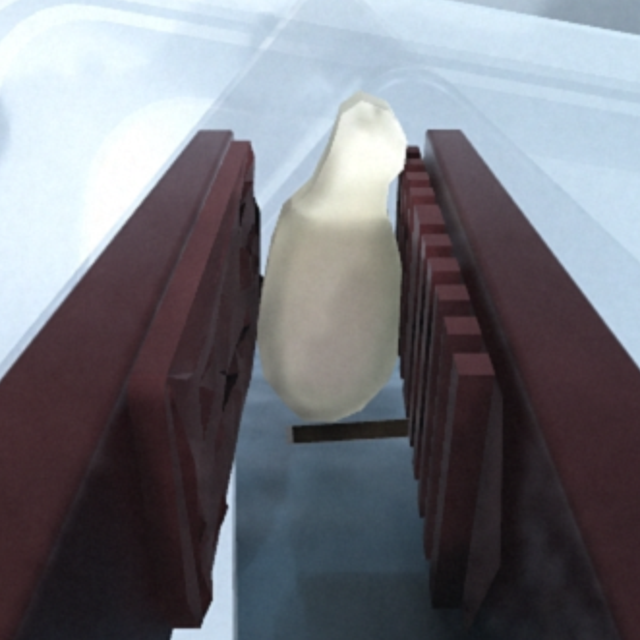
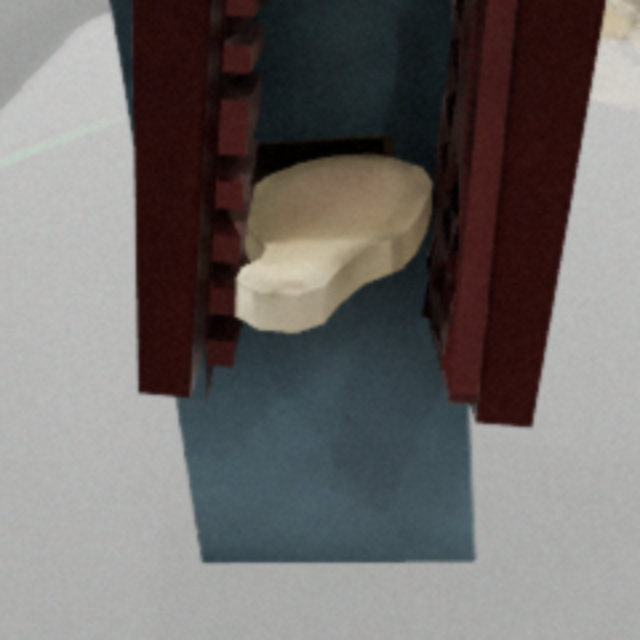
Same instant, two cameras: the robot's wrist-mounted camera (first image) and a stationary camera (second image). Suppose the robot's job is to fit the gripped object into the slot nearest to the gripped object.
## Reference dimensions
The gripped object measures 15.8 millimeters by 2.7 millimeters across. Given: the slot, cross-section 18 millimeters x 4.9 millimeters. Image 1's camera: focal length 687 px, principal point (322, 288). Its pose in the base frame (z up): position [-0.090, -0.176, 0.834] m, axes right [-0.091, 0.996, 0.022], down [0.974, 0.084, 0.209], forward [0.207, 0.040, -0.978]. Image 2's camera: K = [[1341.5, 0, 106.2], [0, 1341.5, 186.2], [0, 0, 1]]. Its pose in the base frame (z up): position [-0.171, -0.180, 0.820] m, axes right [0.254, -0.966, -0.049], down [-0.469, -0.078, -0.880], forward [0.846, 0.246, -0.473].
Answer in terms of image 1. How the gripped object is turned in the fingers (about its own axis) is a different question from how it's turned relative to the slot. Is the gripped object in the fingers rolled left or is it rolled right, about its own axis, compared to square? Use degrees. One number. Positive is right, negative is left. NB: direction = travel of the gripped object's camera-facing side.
10
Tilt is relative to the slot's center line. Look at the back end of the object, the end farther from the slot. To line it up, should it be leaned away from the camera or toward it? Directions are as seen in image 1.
Away
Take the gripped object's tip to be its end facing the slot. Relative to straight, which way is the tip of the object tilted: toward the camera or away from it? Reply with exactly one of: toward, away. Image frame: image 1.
away
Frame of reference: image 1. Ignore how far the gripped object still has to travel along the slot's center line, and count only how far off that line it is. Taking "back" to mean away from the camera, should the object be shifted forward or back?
back
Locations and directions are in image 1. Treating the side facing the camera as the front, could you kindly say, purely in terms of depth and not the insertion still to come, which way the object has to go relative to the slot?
Toward the back
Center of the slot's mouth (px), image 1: (369, 429)
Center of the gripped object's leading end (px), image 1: (322, 415)
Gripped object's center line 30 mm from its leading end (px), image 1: (359, 148)
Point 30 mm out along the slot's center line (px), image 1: (371, 163)
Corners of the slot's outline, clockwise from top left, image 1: (289, 426), (439, 417), (452, 433), (293, 443)
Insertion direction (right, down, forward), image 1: [0.01, 0.98, 0.21]
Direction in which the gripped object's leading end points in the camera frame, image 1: [-0.12, 0.92, 0.38]
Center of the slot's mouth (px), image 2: (289, 166)
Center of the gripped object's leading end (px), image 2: (348, 168)
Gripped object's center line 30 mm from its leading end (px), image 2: (298, 289)
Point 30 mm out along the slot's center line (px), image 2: (273, 350)
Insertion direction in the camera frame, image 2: [0.16, -0.47, 0.87]
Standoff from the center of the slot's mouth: 0.002 m
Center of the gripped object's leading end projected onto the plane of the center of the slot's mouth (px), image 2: (348, 156)
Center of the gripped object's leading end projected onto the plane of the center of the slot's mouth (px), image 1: (322, 434)
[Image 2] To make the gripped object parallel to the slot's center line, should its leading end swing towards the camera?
Yes
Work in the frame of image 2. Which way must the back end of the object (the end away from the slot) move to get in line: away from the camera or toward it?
Away from the camera
